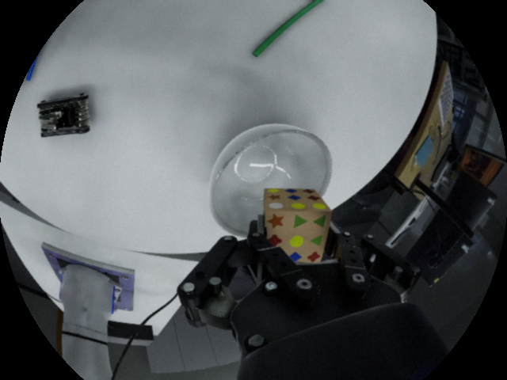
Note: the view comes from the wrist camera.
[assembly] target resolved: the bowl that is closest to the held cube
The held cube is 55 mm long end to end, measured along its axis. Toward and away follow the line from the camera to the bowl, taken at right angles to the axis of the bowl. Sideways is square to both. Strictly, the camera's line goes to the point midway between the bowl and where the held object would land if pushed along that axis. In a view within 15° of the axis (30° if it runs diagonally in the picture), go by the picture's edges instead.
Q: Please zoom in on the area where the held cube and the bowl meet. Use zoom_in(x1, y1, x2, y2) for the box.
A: zoom_in(170, 60, 380, 270)
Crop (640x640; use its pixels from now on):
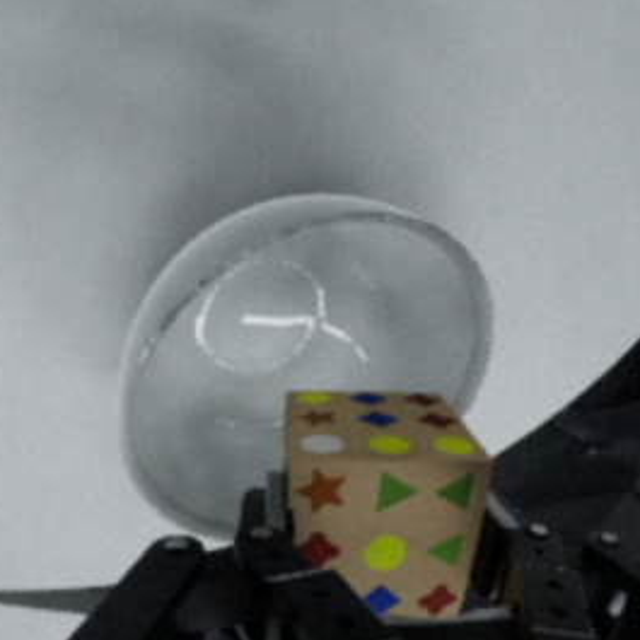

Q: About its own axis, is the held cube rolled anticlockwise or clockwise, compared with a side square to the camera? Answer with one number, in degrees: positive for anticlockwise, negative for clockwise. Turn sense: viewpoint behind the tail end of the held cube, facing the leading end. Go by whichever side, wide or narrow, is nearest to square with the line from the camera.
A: -20

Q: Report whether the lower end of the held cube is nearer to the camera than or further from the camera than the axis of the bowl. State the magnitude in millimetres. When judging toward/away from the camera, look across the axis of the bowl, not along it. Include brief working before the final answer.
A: Leading end at x=357, y=461, bowl at x=328, y=411
Gap along the axis ≈ 19.9 mm
Pushed straight in, it lands at x=333, y=426
Its miss has a component of 15.0 px further from the camera
Scale that way ≈ 1.73 px/mm
Offset = 15.0 / 1.73 = 8.7 mm
Answer: Further, 8.7 mm

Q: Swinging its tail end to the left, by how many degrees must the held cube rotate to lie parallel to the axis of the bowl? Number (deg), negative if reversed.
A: -7

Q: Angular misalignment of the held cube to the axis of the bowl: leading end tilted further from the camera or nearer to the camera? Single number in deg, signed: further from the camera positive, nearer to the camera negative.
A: 29

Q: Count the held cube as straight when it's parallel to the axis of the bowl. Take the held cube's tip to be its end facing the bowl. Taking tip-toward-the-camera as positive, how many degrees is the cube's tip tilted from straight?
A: -29 degrees

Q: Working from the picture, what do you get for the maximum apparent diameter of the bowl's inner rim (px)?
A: 391 px

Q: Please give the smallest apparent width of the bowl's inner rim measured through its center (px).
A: 270 px

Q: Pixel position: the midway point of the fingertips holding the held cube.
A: x=366, y=500

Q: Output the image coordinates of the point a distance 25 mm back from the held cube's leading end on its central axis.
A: x=368, y=496

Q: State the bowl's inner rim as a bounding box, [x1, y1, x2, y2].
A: [130, 223, 484, 540]

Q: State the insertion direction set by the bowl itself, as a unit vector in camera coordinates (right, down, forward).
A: [-0.34, -0.59, 0.73]

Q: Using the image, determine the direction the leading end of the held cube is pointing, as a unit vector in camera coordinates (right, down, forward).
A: [0.04, -0.32, 0.95]
